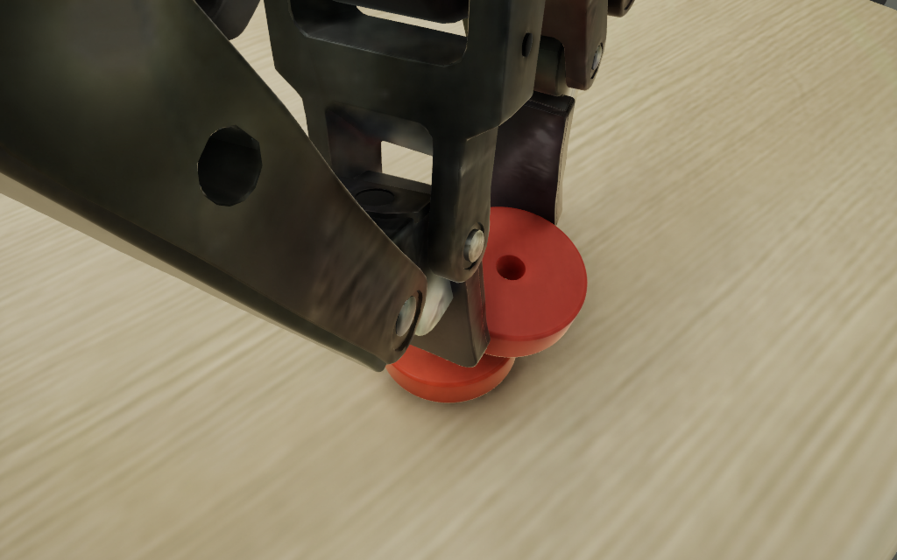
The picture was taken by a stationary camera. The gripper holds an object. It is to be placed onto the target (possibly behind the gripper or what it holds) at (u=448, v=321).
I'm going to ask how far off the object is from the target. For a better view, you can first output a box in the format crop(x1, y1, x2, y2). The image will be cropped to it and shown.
crop(300, 130, 680, 510)
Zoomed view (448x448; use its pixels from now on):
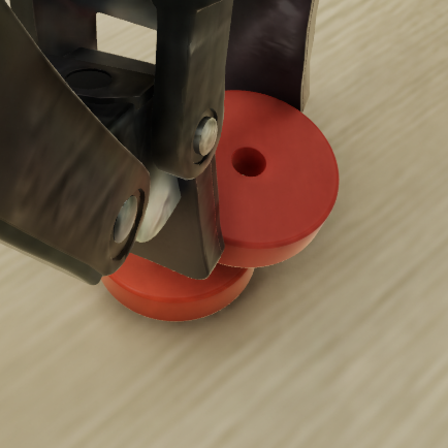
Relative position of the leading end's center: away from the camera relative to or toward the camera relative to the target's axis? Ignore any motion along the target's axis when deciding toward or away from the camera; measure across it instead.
Away
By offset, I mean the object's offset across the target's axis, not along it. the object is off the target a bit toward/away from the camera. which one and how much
away, 3.0 mm
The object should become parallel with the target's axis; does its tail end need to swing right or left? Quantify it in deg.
Left, 8 deg
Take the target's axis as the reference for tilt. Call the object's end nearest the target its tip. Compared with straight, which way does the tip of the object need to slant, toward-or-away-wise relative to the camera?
Toward the camera
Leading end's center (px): (238, 187)
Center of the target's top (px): (175, 225)
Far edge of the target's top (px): (180, 159)
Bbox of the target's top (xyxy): [90, 161, 259, 300]
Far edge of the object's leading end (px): (240, 117)
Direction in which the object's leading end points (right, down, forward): [-0.13, 0.53, 0.84]
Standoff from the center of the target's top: 10.3 mm
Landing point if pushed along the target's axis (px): (235, 216)
